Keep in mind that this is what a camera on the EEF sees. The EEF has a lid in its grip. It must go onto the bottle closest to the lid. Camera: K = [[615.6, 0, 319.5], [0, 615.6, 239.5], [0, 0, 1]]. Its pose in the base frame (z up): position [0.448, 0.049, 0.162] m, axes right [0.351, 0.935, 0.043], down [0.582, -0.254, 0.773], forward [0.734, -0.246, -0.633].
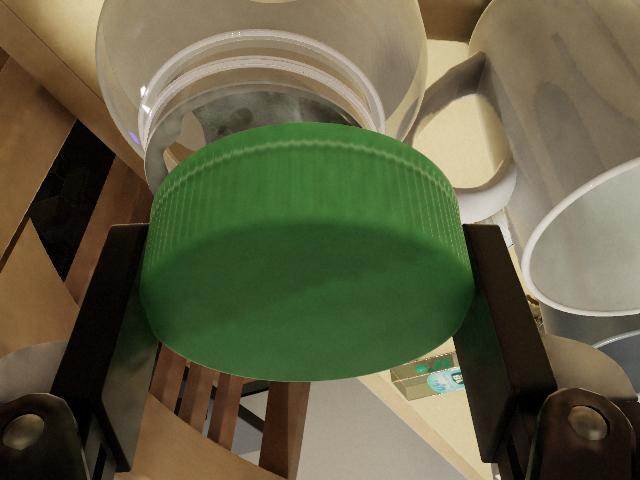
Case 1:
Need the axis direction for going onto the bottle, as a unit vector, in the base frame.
[0.00, 0.00, -1.00]

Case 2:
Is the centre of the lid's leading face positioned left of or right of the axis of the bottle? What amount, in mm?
right, 9 mm

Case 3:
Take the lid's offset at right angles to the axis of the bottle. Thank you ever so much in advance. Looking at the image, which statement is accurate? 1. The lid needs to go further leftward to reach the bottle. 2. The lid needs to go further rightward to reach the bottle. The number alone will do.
1

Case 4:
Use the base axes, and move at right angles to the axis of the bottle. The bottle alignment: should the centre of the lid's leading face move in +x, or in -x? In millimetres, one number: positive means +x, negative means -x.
-3

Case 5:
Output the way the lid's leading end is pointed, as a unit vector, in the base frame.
[-0.06, 0.03, -1.00]

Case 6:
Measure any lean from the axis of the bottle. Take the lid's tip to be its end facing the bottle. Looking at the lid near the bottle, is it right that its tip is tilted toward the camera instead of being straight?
Yes

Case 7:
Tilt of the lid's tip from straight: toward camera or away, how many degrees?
Toward, 4°

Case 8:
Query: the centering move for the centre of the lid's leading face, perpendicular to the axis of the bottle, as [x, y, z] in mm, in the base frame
[-3.0, -8.0, 0.0]

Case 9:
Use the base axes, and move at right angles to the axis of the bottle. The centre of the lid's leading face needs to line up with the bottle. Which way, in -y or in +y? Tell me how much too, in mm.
-y, 8 mm
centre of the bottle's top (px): (263, 178)
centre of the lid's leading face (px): (306, 232)
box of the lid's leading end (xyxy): [152, 121, 458, 307]
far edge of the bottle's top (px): (266, 251)
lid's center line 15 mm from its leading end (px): (307, 299)
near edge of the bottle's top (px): (258, 81)
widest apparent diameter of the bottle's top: 236 px
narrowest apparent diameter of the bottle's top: 168 px
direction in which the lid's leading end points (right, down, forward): [-0.03, -0.81, 0.58]
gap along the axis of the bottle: 15 mm
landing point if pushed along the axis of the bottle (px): (304, 177)
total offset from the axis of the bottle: 9 mm
